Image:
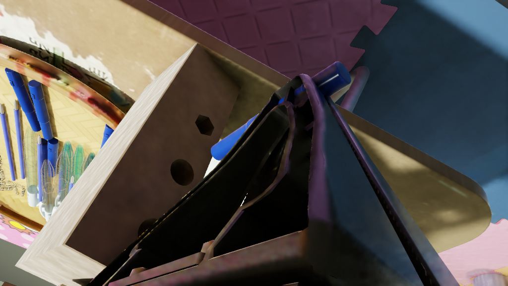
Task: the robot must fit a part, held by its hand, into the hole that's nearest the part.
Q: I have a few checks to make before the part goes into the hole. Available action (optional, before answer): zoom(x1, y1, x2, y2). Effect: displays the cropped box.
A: zoom(150, 90, 270, 210)
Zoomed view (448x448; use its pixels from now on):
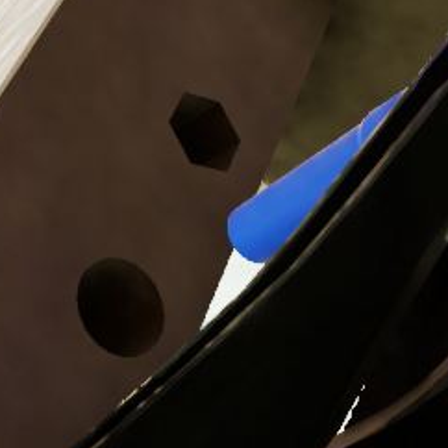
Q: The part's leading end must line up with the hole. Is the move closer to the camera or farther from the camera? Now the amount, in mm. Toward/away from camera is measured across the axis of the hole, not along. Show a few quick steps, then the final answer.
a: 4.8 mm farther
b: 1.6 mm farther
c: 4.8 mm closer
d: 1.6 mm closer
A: Leading end at (250, 236), hole at (121, 307)
Gap along the axis ≈ 20.9 mm
Pushed straight in, it lands at (129, 298)
Its miss has a component of 11.2 px farther from the camera
Scale that way ≈ 7.1 px/mm
Offset = 11.2 / 7.1 = 1.6 mm
Answer: d
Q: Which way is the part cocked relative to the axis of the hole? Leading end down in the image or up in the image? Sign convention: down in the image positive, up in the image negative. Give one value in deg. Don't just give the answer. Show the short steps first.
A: Leading end at (250, 236)
10 mm back along its center line: (314, 196)
If it were straight, that would be at (317, 202)
The difference has a component of 7.3 px up in the image
At about 10.38 px/mm, that's 7.3 / 10.38 = 0.7 mm
Its back end leans asin(0.7 / 10) = 4° that way, so its leading end points down in the image
Answer: 4
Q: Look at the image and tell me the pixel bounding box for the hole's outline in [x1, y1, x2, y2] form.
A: [77, 258, 164, 357]
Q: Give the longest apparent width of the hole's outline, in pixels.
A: 104 px
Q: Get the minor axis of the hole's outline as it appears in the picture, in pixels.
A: 82 px
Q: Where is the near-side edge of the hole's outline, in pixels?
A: (83, 326)
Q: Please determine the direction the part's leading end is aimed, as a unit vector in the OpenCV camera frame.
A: [-0.68, 0.41, 0.61]
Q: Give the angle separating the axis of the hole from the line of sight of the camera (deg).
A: 39°
